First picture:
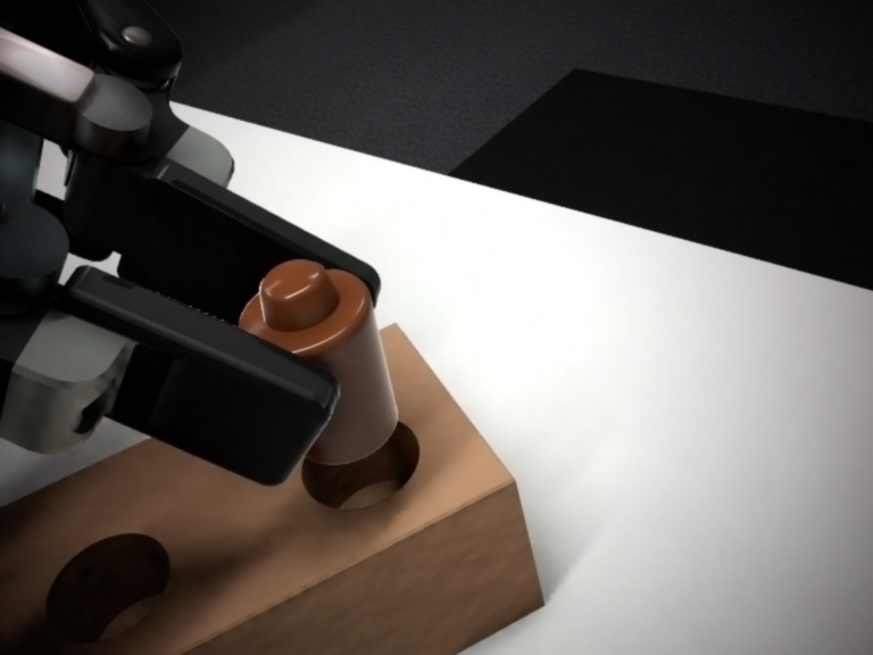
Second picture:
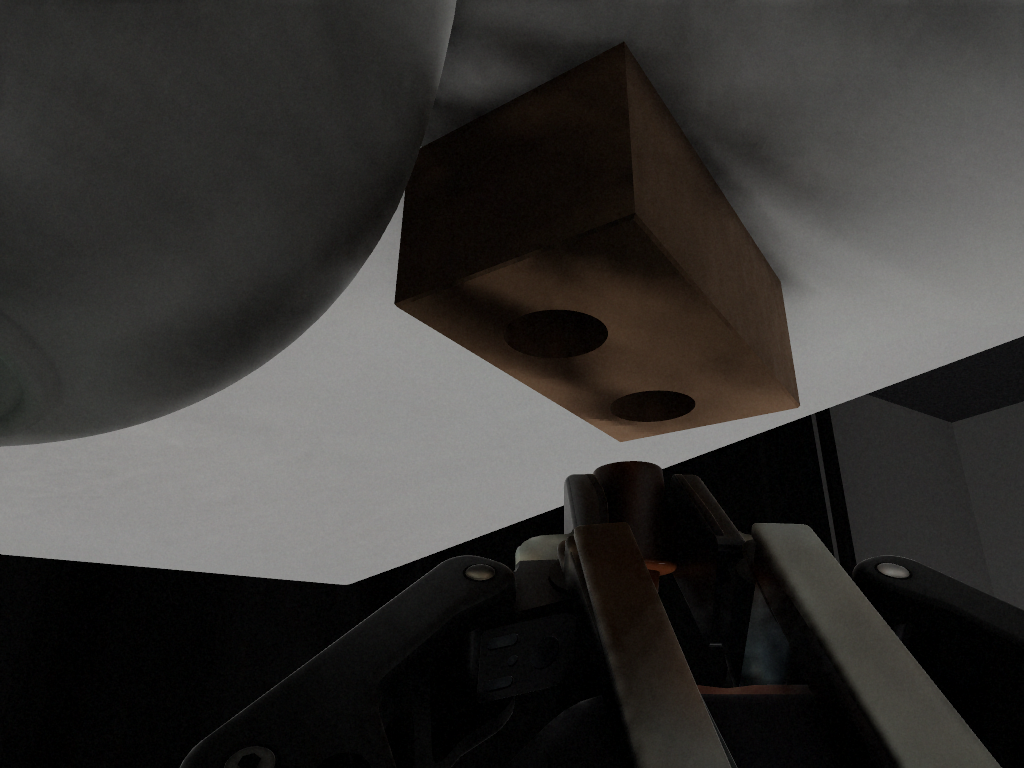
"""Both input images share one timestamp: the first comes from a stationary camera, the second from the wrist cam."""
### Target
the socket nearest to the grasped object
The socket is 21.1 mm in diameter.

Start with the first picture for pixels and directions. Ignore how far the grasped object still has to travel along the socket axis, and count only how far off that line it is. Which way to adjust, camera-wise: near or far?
Far.
